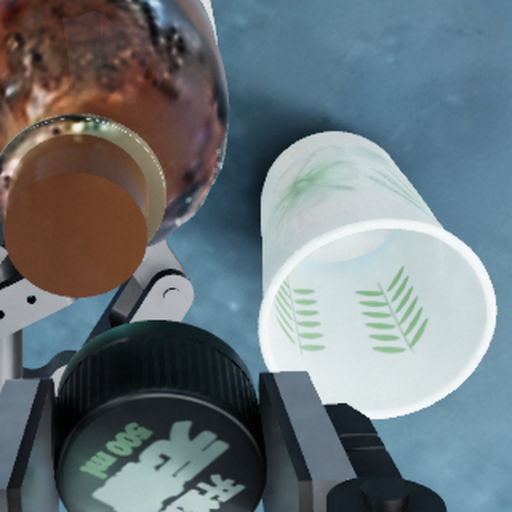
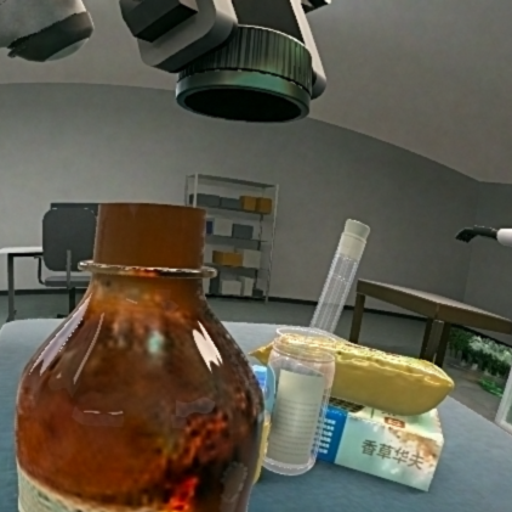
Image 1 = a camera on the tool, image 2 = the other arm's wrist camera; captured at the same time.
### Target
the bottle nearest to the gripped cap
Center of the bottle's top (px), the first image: (75, 236)
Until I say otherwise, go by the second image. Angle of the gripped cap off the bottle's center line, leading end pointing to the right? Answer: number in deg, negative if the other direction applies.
0
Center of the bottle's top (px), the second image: (152, 206)
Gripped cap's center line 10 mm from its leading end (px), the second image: (244, 69)
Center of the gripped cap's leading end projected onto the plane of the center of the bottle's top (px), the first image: (155, 302)
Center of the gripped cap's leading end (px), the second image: (242, 106)
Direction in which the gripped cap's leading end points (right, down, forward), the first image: [0.01, -0.36, 0.93]
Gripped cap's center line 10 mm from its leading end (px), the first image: (157, 448)
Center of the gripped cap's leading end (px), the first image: (156, 402)
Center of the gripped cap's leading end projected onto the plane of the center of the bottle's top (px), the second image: (236, 213)
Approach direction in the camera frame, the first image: [0.02, -0.37, 0.93]
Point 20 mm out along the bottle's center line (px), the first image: (66, 303)
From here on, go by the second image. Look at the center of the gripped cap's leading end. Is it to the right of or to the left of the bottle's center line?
Right
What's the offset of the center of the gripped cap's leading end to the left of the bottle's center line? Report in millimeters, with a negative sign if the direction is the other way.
-19.4
